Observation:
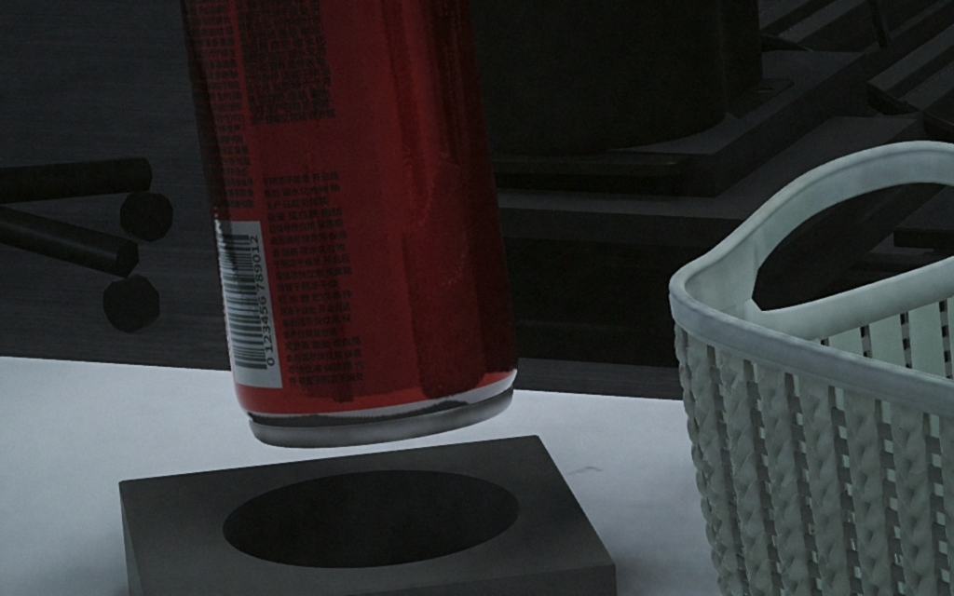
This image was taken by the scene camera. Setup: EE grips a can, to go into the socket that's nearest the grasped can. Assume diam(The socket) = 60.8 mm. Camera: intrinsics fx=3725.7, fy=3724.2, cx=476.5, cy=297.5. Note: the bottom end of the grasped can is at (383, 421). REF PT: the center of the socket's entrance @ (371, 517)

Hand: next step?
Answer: Swing the can's tail end 3° right and 8° toward the camera, pivoting on its leading end. Move the can 3.9 mm left and 1.7 mm away from the camera. Then guide it straight in.
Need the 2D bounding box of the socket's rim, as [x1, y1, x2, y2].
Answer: [222, 470, 518, 568]
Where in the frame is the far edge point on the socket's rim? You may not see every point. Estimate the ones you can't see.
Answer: (368, 471)
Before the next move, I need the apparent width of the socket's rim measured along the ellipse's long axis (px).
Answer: 297
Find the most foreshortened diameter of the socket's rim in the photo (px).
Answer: 96
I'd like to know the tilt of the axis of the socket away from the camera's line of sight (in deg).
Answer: 71
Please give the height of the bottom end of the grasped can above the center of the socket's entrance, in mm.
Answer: 20.9
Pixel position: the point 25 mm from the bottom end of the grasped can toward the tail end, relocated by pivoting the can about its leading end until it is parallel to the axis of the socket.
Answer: (374, 302)
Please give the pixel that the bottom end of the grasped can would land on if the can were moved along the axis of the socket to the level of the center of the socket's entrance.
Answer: (390, 518)
